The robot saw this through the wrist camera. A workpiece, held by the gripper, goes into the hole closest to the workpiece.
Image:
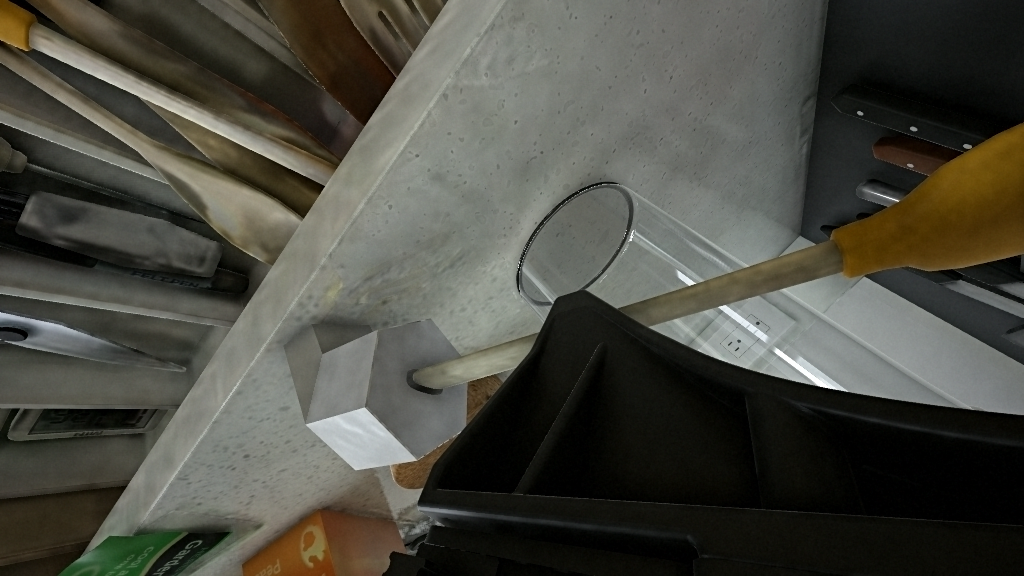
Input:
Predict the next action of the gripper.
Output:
It's lined up and straight, so slide it straight in.
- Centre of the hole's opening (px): (425, 382)
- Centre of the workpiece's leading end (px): (425, 381)
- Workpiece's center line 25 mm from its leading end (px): (466, 368)
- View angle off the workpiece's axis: 42°
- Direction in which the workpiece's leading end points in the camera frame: [-0.79, 0.33, 0.52]
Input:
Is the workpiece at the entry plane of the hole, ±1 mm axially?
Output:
Yes
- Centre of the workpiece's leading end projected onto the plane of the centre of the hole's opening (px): (425, 381)
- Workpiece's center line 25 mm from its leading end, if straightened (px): (467, 368)
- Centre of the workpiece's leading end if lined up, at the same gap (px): (426, 382)
